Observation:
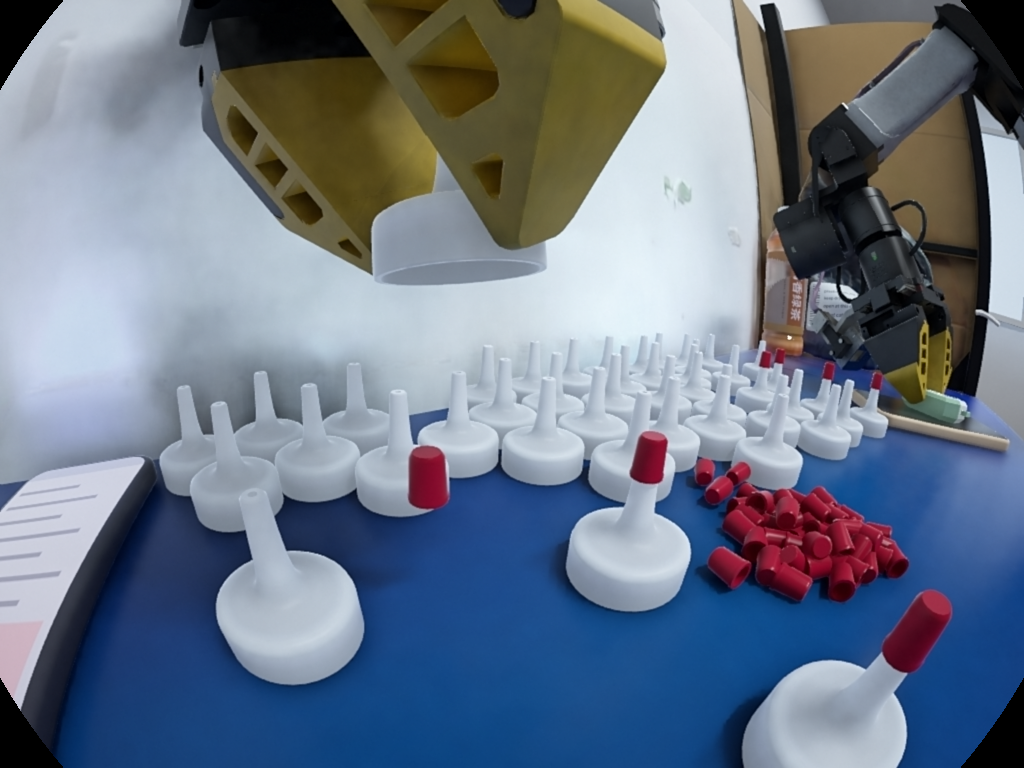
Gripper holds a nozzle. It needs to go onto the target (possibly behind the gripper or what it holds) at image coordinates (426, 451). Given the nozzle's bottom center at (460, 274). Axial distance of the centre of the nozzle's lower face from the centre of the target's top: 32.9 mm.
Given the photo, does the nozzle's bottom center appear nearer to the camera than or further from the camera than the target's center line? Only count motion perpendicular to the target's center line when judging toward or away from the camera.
Further
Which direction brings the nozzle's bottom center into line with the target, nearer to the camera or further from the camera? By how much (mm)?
5.3 mm nearer
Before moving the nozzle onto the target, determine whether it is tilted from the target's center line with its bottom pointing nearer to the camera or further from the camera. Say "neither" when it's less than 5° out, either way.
Nearer
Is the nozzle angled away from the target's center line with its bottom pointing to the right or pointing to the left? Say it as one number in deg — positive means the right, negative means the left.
+5
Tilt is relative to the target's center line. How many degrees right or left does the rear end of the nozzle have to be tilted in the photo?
5° right.
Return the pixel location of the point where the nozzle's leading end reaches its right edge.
(545, 270)
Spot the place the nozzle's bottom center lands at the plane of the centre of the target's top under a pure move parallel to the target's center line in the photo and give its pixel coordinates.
(457, 440)
